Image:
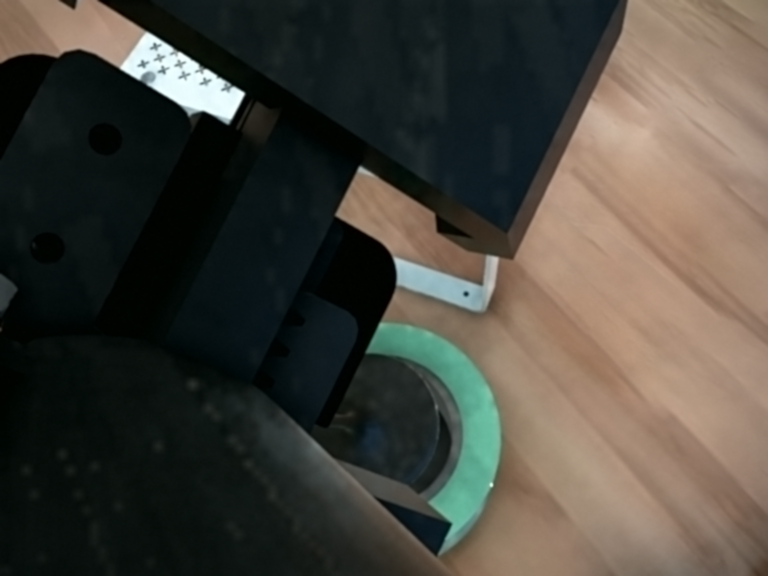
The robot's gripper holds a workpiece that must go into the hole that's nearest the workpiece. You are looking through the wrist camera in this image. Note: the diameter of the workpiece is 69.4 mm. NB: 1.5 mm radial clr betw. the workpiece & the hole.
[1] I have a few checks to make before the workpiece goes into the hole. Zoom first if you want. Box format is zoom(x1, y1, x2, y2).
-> zoom(240, 256, 560, 576)
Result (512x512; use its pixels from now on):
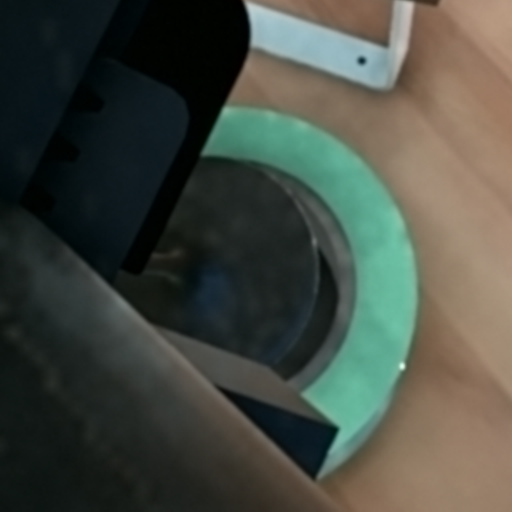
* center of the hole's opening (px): (225, 281)
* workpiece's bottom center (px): (207, 268)
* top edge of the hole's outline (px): (225, 173)
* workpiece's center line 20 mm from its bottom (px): (188, 267)
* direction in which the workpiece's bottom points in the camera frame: [0.27, 0.21, 0.94]
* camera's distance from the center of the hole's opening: 35.8 cm
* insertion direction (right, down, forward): [0.08, 0.43, 0.90]
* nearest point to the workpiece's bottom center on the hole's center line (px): (221, 271)
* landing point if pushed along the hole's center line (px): (212, 279)
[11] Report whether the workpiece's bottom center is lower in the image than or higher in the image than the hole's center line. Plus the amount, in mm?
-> higher, 0.9 mm
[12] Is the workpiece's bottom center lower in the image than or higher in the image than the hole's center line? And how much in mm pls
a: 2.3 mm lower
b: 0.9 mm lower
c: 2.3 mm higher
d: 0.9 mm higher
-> d
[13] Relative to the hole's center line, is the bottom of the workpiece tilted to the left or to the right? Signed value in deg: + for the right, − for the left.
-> 11
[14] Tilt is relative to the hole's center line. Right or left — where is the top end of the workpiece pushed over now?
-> It is pushed over to the left.
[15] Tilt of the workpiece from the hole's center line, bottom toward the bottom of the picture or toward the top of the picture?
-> up
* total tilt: 17 degrees
